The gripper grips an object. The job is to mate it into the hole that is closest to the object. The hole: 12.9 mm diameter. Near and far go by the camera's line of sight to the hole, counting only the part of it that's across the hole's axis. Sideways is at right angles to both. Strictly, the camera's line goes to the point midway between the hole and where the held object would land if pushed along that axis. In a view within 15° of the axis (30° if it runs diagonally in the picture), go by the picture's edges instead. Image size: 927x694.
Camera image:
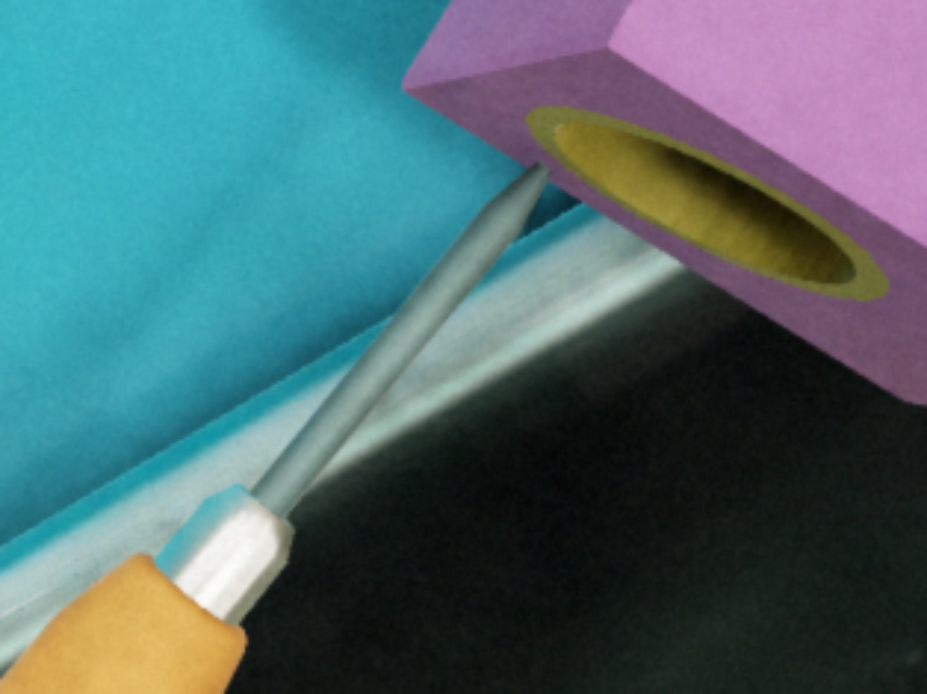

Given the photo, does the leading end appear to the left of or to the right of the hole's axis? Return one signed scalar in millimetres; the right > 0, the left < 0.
-6.1

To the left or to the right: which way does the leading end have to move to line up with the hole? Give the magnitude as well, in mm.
6.1 mm right

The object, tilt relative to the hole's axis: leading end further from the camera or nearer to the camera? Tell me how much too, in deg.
1° nearer

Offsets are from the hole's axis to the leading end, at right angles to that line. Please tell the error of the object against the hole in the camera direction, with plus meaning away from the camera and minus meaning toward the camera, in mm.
+5.4 mm

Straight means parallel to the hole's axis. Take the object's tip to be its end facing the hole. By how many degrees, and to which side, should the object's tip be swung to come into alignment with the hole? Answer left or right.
7 degrees, left
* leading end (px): [546, 164]
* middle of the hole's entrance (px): [698, 203]
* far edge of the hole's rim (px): [674, 229]
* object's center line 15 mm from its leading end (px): [331, 425]
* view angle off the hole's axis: 77°
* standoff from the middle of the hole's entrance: 0.3 mm
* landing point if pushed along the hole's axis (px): [549, 159]
